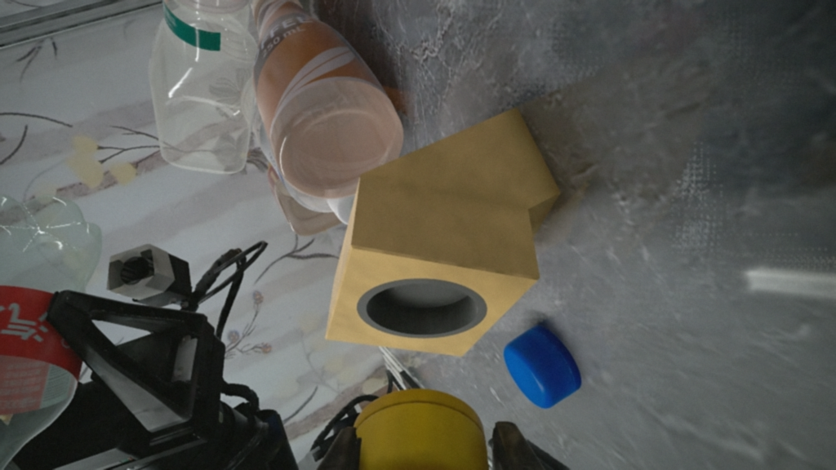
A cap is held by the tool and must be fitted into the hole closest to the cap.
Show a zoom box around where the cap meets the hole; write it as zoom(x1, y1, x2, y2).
zoom(220, 110, 580, 470)
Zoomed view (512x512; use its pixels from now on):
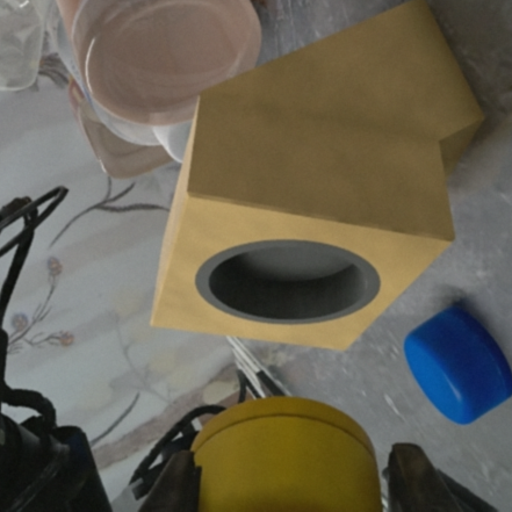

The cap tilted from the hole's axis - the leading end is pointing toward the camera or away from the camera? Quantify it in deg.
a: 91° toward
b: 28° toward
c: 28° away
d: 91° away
c

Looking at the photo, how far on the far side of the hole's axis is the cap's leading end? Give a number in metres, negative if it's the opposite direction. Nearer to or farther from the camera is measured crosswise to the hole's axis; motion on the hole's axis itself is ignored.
-0.0097

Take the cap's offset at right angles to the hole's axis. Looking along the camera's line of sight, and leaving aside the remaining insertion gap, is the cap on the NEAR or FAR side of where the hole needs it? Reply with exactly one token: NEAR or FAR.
NEAR

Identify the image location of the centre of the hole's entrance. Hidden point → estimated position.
[287, 287]

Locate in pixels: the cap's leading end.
[282, 464]

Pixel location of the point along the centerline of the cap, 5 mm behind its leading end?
[282, 492]

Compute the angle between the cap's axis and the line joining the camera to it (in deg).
51°

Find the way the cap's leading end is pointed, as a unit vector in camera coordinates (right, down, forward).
[0.00, -0.43, 0.90]

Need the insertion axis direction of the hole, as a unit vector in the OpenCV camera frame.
[0.02, -0.80, 0.60]

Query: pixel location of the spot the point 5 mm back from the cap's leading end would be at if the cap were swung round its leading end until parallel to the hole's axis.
[282, 498]

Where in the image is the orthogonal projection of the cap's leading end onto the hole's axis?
[284, 477]

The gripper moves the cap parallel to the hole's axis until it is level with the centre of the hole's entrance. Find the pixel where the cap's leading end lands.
[285, 264]
